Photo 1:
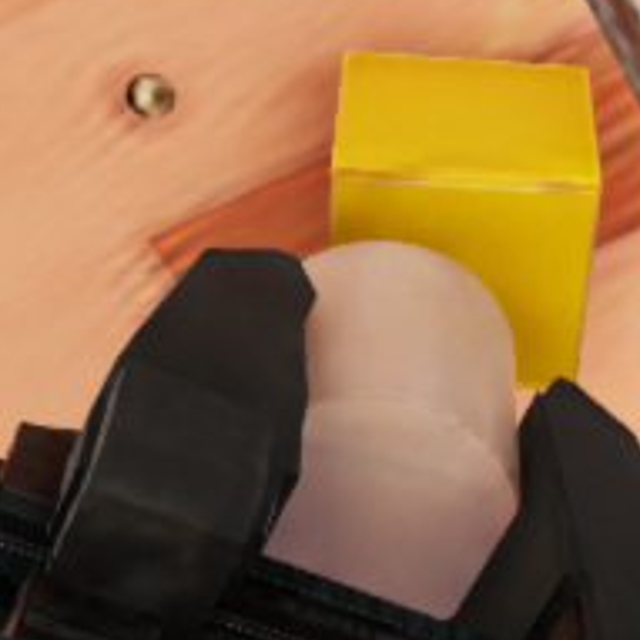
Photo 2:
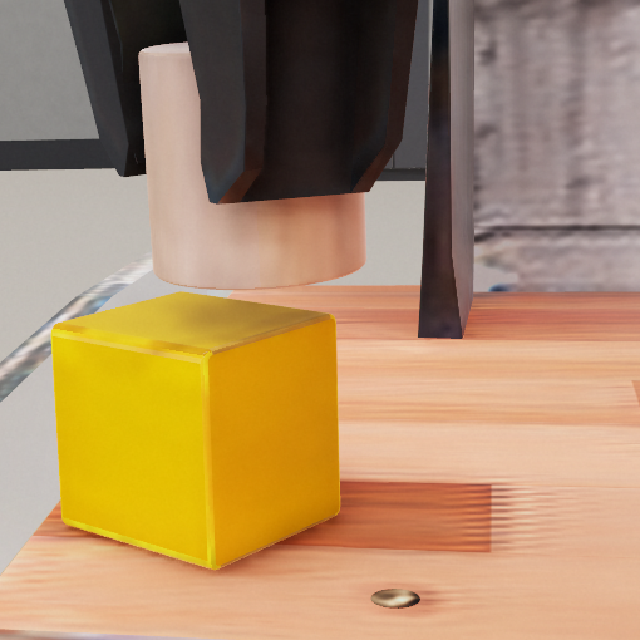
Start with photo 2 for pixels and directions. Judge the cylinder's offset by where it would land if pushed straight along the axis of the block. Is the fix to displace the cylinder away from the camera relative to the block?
Yes
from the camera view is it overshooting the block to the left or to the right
to the right
